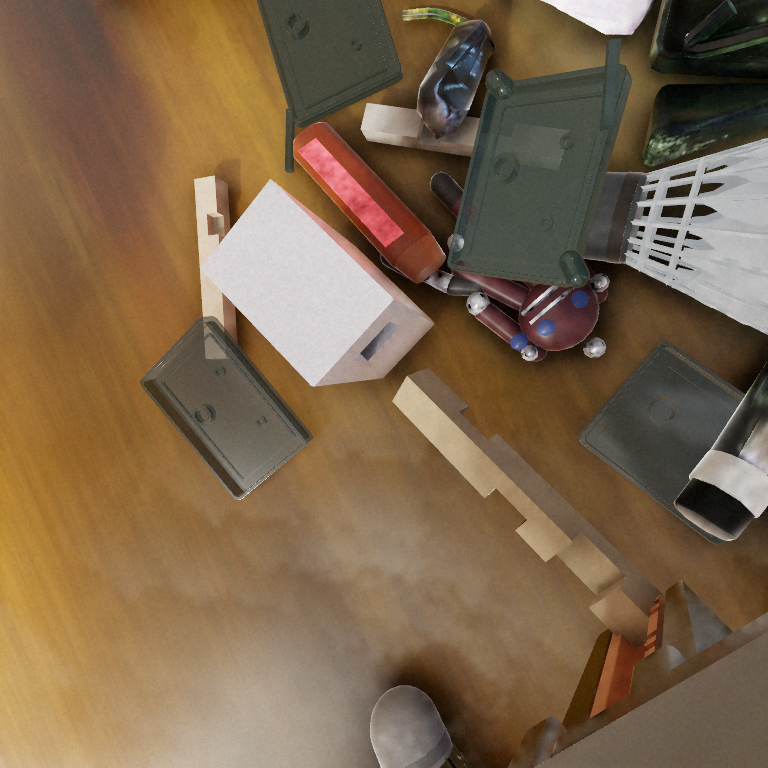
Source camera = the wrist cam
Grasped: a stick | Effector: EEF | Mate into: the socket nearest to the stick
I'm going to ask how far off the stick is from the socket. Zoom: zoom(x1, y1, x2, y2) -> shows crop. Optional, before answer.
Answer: zoom(280, 220, 560, 500)
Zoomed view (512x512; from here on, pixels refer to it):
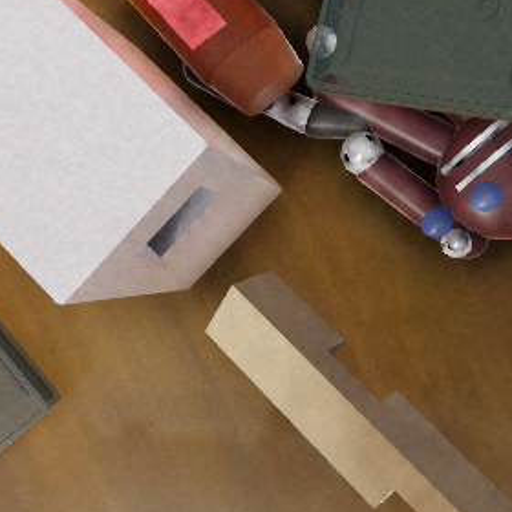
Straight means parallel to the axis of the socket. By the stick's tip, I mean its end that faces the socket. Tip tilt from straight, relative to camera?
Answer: 13° away from the camera.
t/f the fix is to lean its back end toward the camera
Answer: false
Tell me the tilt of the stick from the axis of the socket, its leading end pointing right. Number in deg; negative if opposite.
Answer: 0
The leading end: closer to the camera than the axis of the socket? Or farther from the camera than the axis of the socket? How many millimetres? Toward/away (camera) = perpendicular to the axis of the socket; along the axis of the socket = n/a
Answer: closer, 6.1 mm
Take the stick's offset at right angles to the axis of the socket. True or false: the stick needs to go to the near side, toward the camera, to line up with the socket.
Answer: False
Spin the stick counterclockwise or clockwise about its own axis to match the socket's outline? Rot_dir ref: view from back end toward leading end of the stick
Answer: clockwise
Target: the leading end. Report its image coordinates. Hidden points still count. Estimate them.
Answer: (238, 300)
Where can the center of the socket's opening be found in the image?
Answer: (178, 224)
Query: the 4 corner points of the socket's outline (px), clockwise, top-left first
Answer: (199, 186), (220, 193), (160, 258), (133, 257)
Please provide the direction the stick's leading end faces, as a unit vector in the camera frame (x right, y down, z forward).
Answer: [-0.65, -0.67, 0.36]
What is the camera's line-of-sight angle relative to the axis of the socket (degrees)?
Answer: 77°
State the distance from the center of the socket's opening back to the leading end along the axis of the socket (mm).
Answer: 15.1 mm
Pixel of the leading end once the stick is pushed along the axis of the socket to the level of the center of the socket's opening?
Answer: (163, 225)
